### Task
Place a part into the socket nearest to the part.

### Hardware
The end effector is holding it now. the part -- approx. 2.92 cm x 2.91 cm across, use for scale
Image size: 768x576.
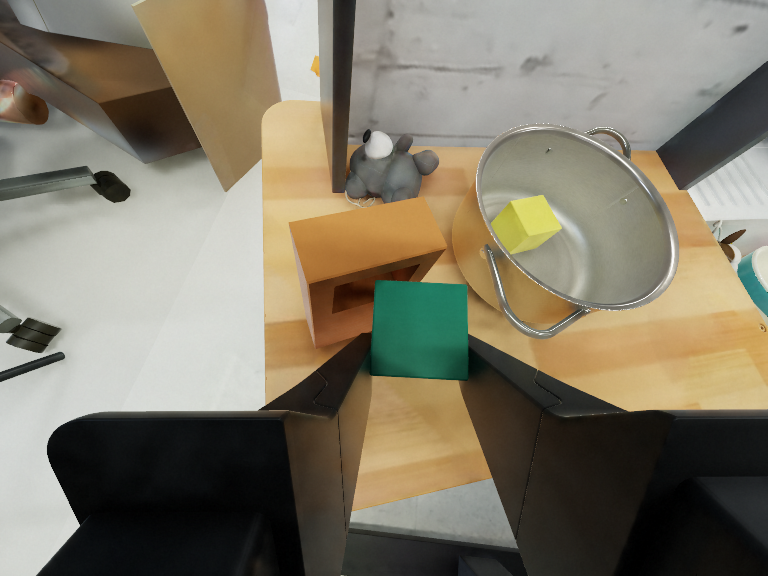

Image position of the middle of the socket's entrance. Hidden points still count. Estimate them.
[372, 291]
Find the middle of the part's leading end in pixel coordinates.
[416, 291]
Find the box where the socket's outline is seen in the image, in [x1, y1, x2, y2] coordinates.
[331, 263, 420, 314]
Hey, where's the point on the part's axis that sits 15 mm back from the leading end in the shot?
[415, 333]
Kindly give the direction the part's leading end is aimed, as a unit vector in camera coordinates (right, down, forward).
[0.05, -0.97, 0.24]
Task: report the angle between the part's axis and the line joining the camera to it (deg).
76.9
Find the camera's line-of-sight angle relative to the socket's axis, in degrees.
73.2
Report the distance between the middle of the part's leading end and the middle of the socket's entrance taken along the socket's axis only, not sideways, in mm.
7.1
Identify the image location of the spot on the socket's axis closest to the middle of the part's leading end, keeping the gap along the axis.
[378, 308]
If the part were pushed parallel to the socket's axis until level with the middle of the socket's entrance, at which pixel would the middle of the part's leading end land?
[409, 274]
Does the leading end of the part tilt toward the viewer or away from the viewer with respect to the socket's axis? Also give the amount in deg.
1.0° toward
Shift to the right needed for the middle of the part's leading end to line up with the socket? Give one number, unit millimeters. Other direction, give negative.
-15.1
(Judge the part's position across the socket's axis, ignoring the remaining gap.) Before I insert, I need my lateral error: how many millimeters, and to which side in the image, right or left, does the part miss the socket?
15.1 mm, right
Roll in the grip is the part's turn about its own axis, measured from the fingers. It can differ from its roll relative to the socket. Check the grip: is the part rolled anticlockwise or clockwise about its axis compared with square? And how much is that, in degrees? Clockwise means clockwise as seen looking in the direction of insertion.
0.2° anticlockwise
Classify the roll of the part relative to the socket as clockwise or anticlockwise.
Anticlockwise
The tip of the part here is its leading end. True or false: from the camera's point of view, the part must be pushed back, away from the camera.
True
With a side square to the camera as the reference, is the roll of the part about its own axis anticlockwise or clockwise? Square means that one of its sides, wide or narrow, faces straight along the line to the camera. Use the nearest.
Clockwise
